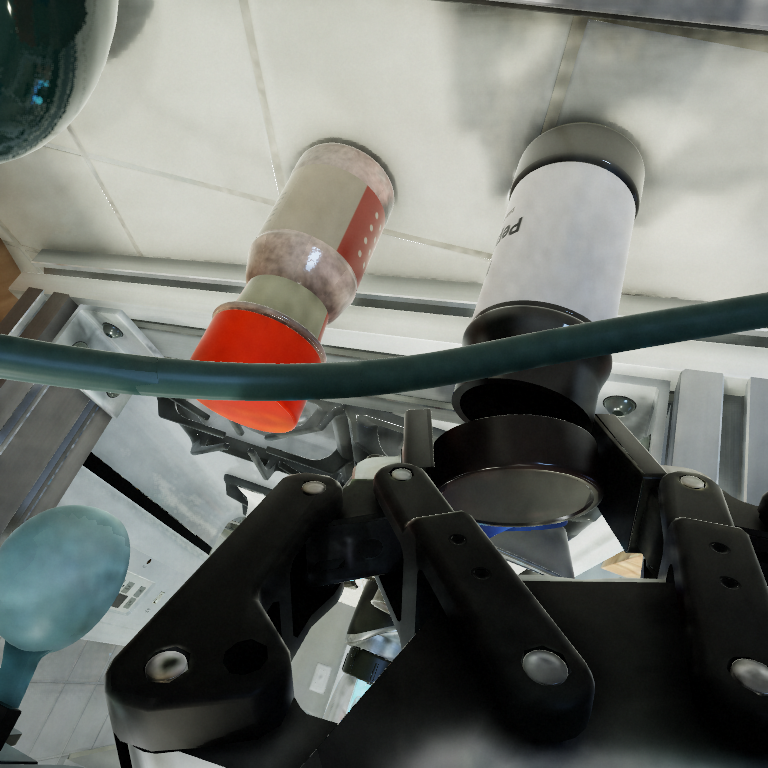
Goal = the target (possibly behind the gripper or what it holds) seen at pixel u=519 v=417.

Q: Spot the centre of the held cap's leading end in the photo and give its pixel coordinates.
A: (511, 453)
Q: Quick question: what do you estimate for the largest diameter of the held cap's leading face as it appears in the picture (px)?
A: 166
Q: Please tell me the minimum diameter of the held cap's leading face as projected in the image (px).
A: 70
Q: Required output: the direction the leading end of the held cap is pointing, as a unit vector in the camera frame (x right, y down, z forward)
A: [0.06, -0.85, 0.53]
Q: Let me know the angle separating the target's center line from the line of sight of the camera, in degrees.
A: 62.9
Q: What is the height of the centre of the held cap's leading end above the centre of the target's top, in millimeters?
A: 12
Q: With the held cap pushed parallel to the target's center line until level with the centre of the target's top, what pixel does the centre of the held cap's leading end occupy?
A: (520, 416)
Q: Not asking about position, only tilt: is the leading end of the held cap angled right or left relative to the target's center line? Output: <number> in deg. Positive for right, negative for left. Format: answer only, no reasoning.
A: -15.1
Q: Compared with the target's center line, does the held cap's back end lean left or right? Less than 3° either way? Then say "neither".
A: Right
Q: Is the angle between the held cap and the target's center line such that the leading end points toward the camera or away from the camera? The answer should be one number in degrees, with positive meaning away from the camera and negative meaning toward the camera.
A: +2.7
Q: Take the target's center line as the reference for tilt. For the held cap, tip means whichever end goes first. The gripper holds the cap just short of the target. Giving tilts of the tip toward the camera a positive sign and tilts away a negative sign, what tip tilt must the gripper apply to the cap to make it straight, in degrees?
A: +2.7°
